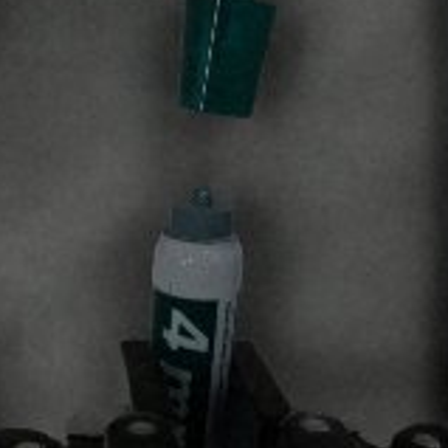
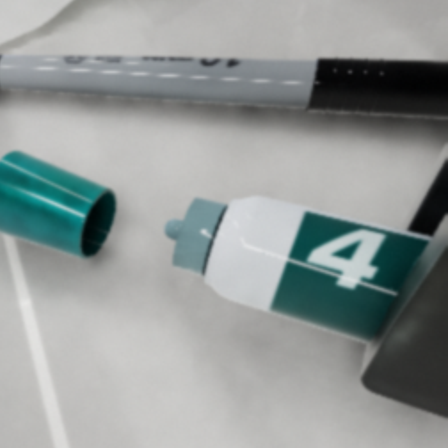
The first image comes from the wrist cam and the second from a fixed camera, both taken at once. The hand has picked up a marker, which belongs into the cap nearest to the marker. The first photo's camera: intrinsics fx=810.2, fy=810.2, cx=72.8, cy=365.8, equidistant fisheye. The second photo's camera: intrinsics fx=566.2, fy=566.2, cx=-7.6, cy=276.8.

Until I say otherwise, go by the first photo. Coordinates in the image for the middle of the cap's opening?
(214, 111)
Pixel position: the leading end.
(203, 186)
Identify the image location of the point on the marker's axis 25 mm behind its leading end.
(194, 308)
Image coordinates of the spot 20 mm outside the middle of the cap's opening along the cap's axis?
(198, 209)
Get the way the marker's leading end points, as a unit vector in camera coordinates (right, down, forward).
[0.02, -0.91, -0.42]
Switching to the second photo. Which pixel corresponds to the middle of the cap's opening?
(98, 224)
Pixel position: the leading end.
(164, 226)
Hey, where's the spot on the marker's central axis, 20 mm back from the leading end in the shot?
(287, 260)
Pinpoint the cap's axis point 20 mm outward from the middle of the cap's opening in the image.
(196, 260)
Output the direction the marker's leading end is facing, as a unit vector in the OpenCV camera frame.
[-0.85, -0.31, 0.43]
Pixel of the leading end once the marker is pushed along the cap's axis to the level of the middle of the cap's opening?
(94, 202)
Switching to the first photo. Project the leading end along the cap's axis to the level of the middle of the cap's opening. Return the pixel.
(214, 113)
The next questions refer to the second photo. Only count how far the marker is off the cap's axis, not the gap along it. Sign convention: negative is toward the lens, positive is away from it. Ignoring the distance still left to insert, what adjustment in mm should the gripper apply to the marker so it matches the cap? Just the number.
5.9
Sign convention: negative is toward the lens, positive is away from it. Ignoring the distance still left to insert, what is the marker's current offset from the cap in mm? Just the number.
-5.9
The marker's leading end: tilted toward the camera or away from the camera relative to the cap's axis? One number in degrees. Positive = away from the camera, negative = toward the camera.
-5
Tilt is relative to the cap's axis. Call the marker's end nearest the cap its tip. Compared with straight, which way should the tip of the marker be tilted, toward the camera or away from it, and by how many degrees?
Away from the camera, 5°
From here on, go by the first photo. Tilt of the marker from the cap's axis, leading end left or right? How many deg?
5° left
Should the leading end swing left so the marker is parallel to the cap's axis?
No
